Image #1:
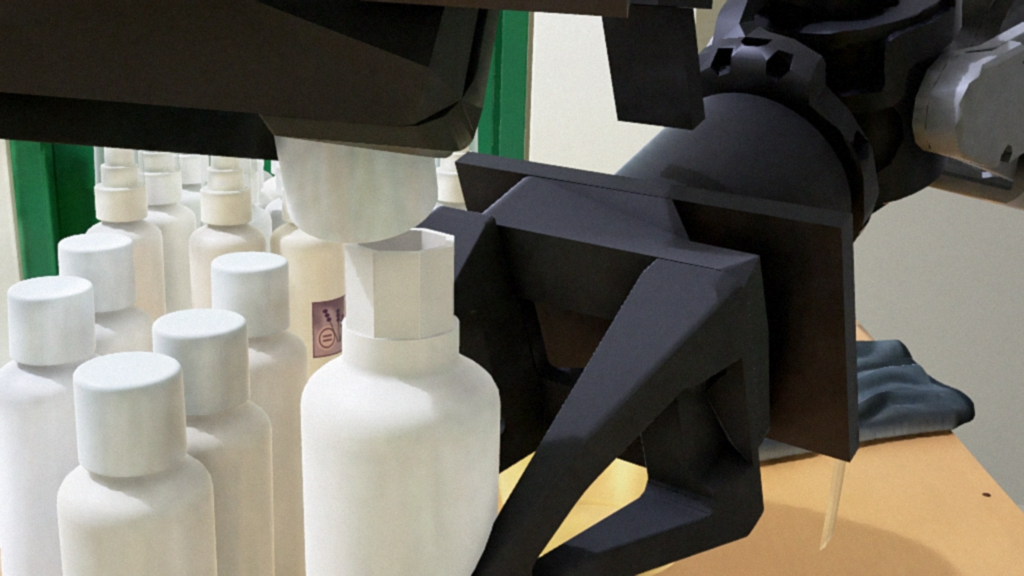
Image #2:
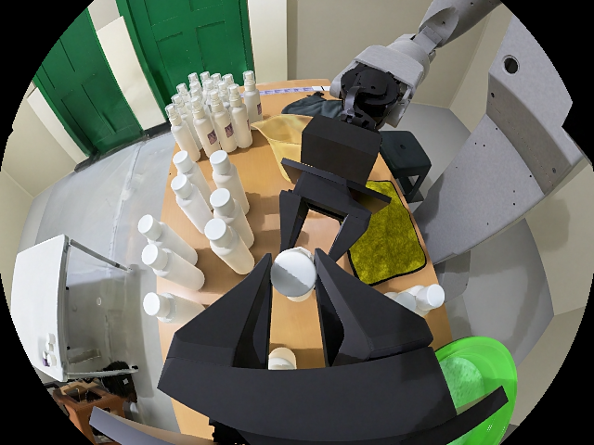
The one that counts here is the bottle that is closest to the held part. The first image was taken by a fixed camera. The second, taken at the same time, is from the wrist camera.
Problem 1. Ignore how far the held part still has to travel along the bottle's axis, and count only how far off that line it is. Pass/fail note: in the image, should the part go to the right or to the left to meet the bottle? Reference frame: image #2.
To the right
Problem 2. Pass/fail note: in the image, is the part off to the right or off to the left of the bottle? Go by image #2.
Off to the left
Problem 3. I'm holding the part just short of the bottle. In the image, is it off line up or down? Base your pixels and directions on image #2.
down
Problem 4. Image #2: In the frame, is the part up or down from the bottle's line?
It's down from the line in the frame.
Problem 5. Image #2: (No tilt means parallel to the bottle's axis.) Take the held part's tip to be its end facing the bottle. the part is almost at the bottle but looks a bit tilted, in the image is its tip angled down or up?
its tip is angled up.
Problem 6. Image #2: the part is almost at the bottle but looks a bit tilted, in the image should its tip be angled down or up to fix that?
its tip should be angled down.
